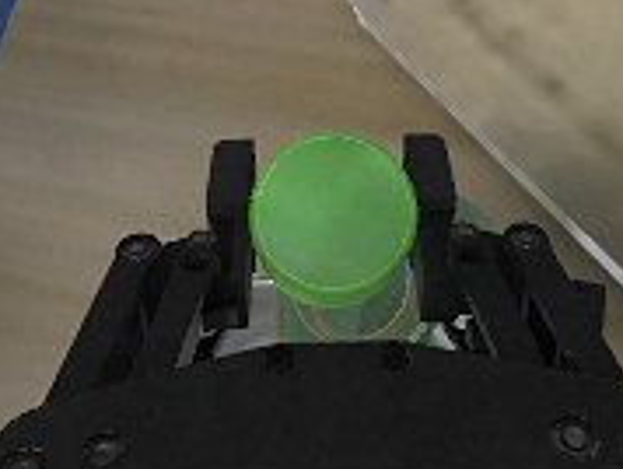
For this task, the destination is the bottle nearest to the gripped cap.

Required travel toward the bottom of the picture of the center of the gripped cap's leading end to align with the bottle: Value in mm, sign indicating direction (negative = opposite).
9.2

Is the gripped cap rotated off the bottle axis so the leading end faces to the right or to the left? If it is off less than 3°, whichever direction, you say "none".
Left

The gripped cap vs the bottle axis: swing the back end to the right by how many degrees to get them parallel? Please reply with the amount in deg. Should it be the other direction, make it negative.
-15
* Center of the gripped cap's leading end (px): x=331, y=228
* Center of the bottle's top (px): x=351, y=279
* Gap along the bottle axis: 4.7 mm
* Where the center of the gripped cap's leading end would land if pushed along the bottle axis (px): x=337, y=232
